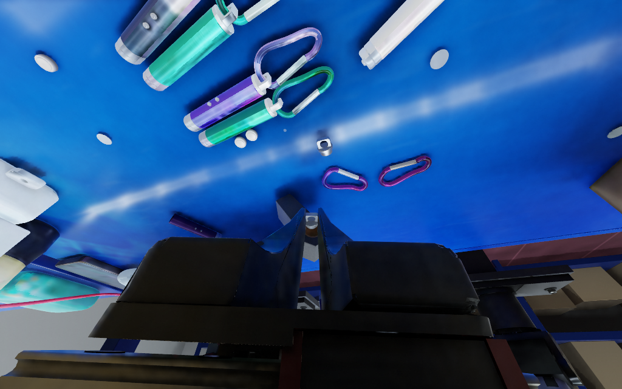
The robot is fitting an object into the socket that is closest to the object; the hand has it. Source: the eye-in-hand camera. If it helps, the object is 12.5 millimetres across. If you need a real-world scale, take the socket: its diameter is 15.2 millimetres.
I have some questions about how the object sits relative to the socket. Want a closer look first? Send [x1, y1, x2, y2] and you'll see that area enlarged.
[260, 160, 360, 260]
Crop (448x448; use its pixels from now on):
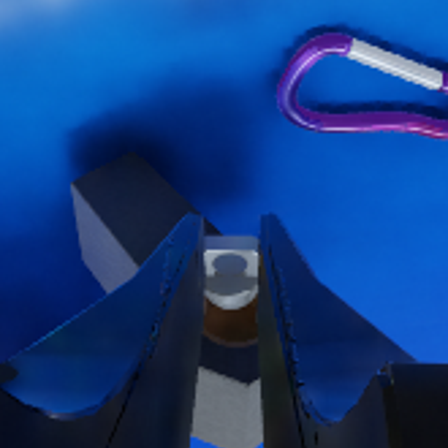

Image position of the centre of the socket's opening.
(236, 309)

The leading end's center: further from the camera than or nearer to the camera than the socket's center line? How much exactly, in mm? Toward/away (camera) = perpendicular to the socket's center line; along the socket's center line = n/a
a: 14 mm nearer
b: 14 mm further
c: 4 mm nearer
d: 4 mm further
c

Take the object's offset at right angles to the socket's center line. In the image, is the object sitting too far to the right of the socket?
No

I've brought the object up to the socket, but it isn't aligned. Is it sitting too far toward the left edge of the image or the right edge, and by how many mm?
The left edge, 1 mm

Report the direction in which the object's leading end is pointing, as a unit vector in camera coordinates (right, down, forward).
[0.01, 0.71, 0.71]

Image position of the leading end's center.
(230, 288)

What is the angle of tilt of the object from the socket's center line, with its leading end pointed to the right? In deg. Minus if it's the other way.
+2

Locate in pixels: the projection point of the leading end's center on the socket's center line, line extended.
(238, 270)

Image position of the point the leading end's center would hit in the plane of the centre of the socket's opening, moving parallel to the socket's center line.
(228, 327)

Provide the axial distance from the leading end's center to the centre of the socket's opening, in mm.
13 mm
